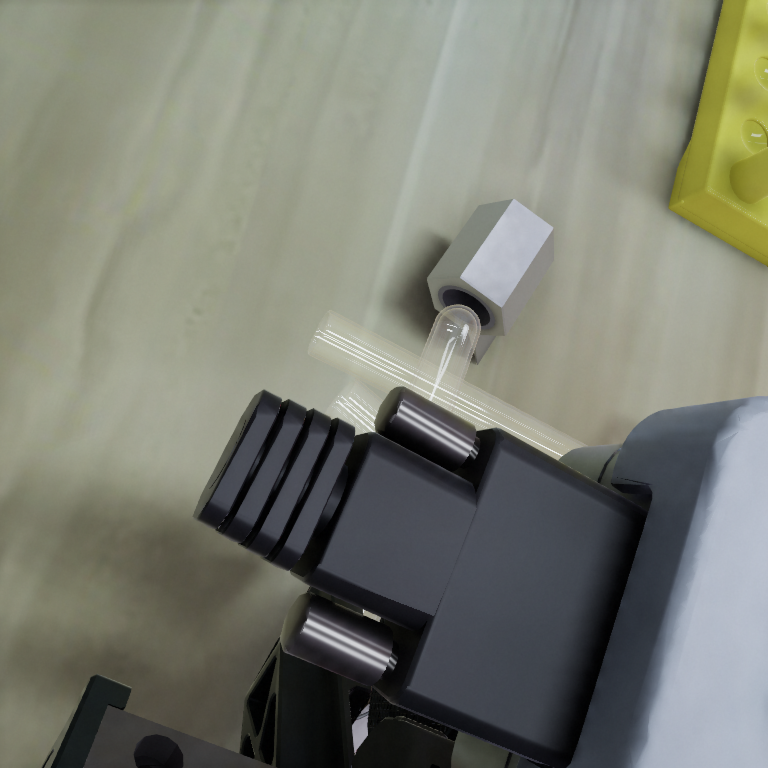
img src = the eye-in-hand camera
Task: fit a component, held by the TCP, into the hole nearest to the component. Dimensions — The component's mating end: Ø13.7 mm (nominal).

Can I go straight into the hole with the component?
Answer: No. Tilt the component's rear end 12° left and 4° away from the camera, pivoting on its leading end. Shift the component 1 mm away from the camera. Then guide it straight in.
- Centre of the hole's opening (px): (465, 307)
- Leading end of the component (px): (464, 308)
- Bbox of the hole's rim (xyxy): [442, 289, 490, 325]
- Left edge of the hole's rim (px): (443, 292)
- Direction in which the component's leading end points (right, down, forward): [0.35, -0.86, 0.38]
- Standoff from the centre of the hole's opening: 1 mm
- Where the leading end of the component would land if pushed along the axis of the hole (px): (466, 306)
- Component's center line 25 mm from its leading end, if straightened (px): (419, 374)
